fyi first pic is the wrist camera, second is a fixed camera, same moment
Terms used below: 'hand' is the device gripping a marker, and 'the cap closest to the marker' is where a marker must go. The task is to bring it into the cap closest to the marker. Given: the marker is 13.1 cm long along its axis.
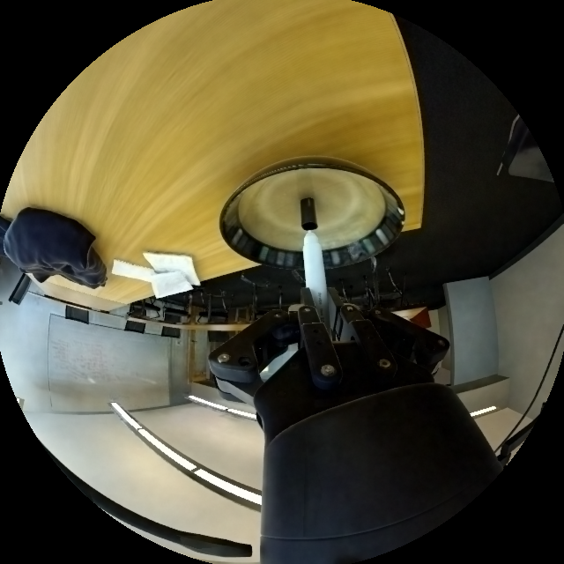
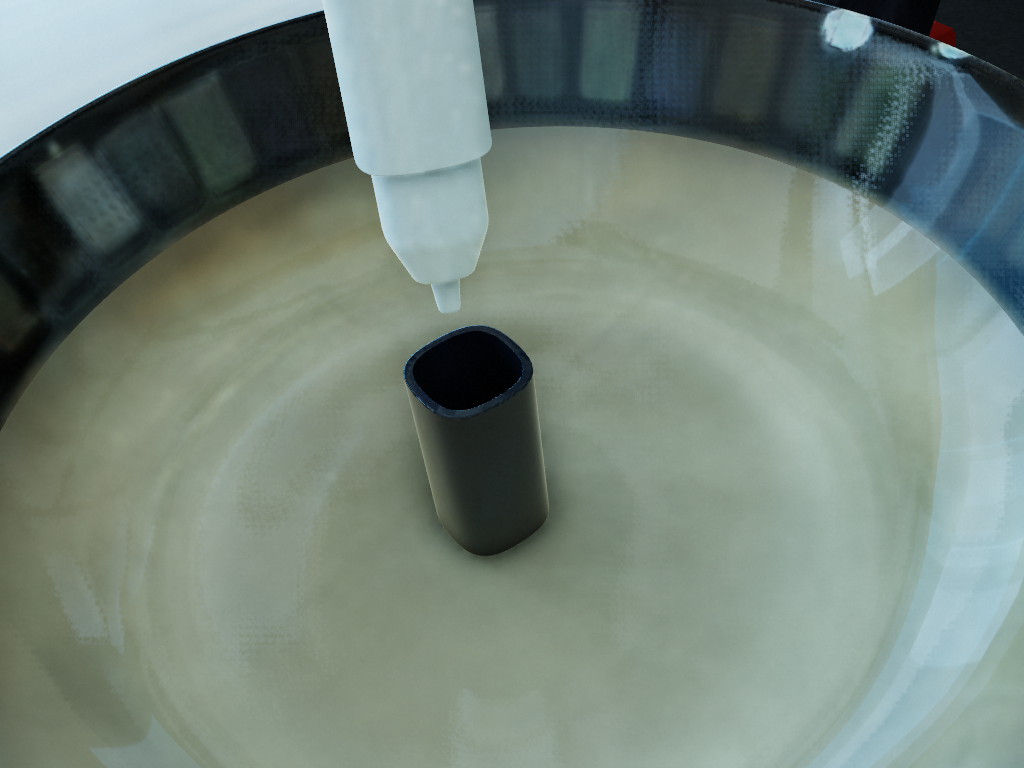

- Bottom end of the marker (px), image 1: (309, 230)

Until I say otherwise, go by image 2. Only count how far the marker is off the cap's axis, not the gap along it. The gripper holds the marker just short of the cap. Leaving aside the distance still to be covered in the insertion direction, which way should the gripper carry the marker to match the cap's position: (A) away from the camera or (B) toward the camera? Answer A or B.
B

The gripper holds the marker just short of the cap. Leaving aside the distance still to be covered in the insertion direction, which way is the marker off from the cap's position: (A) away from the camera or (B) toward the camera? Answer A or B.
A
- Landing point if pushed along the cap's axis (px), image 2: (457, 352)

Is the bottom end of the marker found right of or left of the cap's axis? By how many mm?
1 mm left

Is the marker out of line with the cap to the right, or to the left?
left
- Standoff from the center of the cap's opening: 8 mm
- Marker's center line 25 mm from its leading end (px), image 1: (311, 248)
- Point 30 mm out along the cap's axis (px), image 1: (311, 250)
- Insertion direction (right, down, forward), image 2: [0.09, 0.69, 0.72]
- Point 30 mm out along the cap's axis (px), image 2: (439, 205)
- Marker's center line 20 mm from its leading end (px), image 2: (428, 183)
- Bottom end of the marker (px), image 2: (450, 311)
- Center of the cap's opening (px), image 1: (309, 226)
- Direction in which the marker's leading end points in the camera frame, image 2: [0.11, 0.83, 0.55]
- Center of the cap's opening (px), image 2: (467, 369)
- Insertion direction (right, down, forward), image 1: [0.00, -0.95, 0.30]
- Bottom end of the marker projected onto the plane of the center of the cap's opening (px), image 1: (309, 224)

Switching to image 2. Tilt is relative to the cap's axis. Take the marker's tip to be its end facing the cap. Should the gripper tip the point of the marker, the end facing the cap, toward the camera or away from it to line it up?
Away from it

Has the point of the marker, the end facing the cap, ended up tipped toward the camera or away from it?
Toward the camera

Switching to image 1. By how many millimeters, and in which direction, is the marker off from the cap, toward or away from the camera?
4 mm toward the camera

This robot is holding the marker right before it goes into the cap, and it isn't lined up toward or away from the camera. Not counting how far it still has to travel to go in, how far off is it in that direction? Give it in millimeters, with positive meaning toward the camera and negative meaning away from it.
+4 mm
